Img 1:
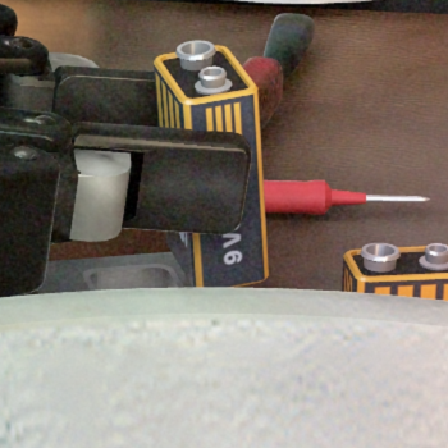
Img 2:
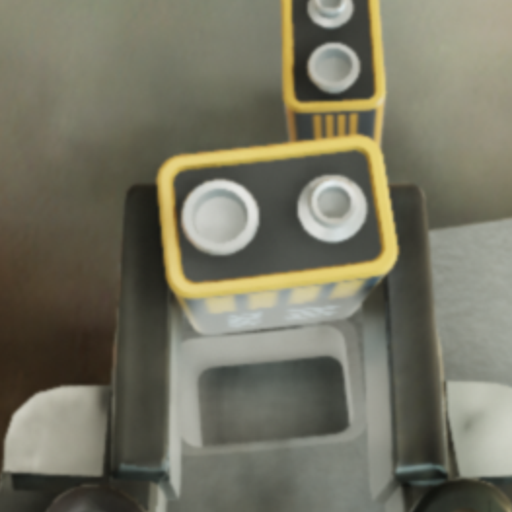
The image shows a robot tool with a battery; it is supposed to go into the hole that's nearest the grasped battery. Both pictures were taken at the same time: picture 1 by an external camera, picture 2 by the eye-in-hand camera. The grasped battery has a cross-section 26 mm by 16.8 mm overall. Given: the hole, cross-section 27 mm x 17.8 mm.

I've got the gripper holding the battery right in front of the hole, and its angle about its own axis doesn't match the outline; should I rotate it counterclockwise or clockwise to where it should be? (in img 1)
Rotate it 1.6° clockwise.

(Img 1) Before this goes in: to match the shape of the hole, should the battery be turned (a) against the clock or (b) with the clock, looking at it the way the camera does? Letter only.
b

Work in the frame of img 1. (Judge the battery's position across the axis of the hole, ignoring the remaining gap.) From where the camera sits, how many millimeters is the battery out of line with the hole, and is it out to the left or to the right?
16.6 mm, to the right

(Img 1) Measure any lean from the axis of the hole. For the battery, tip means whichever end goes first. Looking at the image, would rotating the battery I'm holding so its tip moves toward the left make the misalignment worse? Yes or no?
No

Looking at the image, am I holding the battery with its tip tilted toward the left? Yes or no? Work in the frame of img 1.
No

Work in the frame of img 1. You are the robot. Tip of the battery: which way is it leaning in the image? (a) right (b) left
a

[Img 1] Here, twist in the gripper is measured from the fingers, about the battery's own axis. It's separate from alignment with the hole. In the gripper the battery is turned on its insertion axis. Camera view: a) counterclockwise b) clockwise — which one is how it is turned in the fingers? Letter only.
a

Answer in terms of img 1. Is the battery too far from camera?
Yes

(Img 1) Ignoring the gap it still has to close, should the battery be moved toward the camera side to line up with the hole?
Yes

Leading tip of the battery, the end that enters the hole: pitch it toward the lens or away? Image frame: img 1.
Toward the lens

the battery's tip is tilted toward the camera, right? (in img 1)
no

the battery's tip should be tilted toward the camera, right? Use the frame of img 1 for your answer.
yes
